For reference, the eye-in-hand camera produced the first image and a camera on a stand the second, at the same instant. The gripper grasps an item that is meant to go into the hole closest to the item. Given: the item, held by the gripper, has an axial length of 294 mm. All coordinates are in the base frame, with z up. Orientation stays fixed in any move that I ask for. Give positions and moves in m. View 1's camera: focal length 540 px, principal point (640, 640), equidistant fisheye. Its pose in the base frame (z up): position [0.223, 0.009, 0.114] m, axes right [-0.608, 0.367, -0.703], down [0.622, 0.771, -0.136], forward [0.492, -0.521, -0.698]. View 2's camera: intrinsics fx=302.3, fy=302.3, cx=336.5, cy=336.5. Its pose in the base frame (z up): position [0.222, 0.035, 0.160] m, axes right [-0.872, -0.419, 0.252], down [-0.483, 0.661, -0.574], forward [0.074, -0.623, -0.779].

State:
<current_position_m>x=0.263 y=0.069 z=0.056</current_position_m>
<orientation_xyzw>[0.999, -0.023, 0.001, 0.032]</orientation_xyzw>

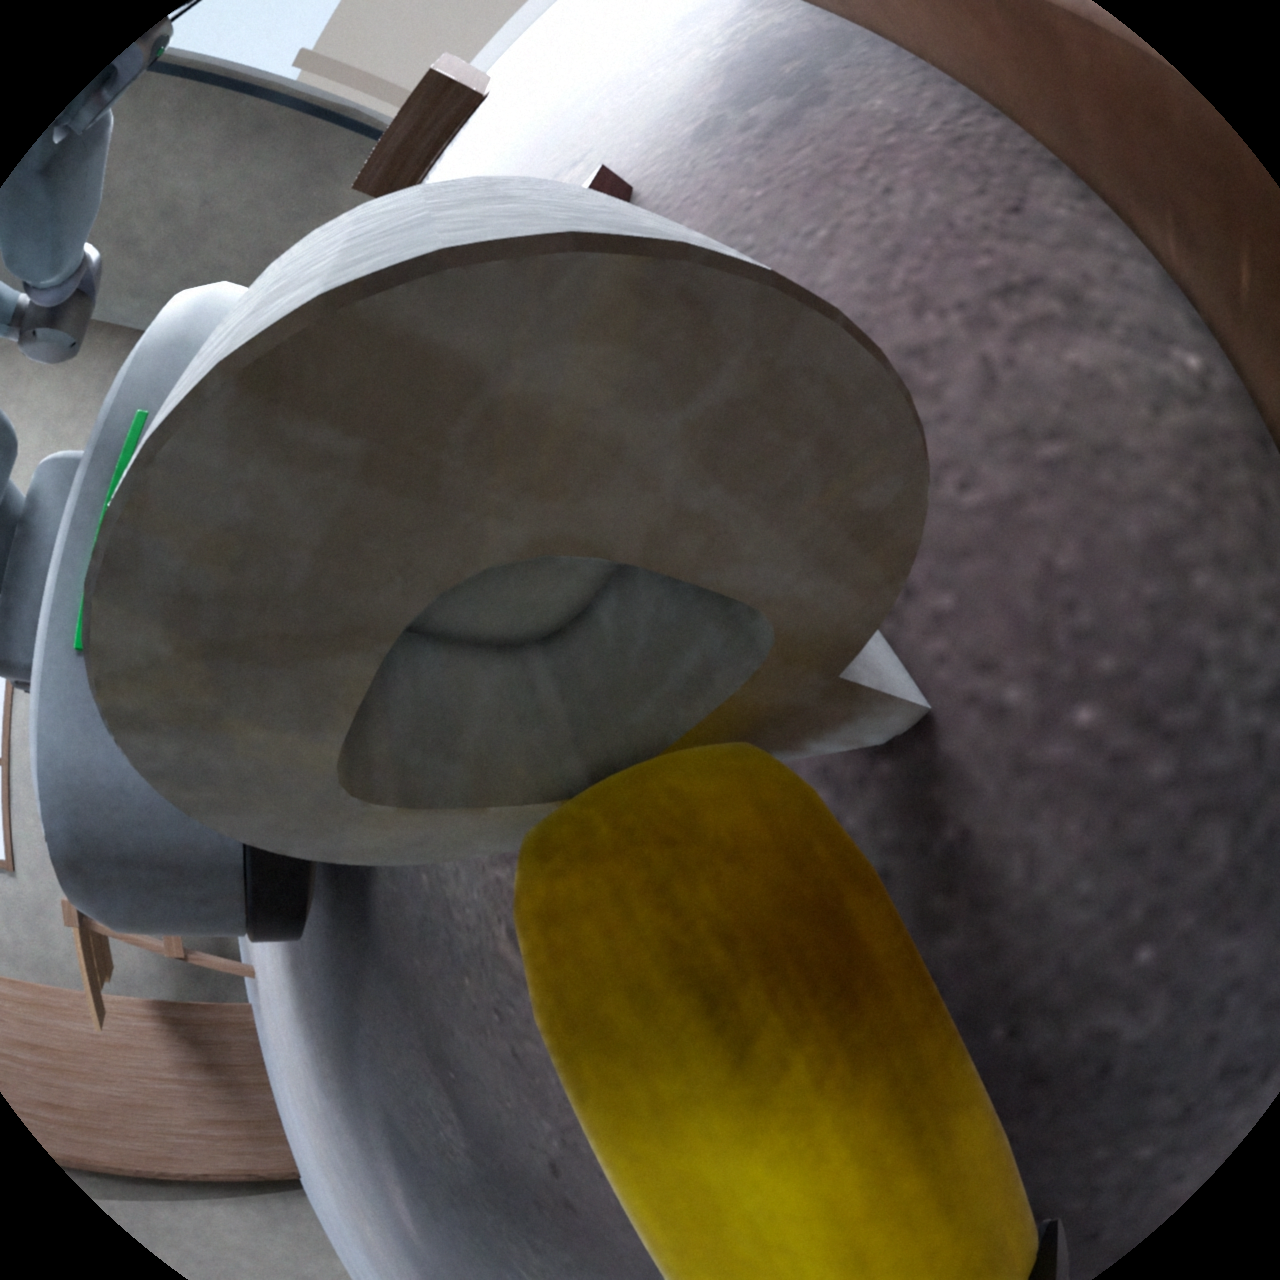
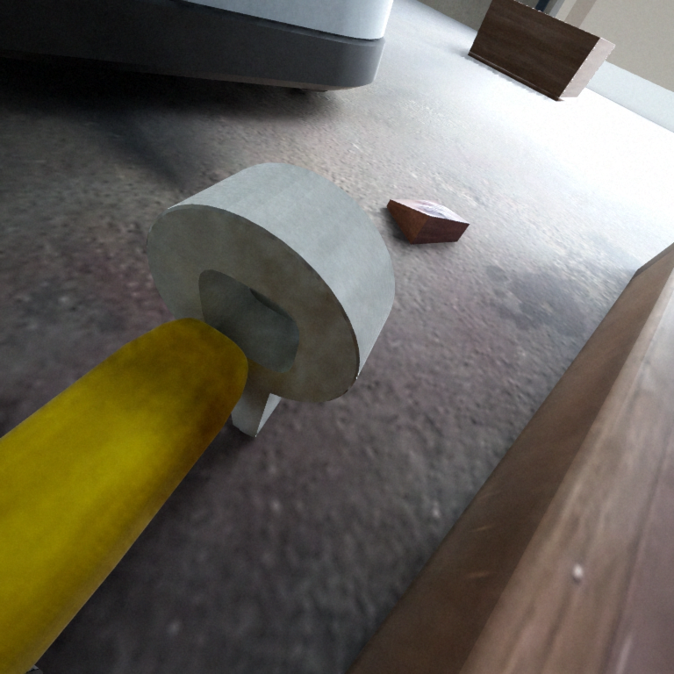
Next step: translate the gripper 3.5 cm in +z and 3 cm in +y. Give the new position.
x=0.263 y=0.099 z=0.091
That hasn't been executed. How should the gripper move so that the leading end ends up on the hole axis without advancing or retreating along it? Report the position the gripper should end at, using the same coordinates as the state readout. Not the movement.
x=0.255 y=0.069 z=0.070
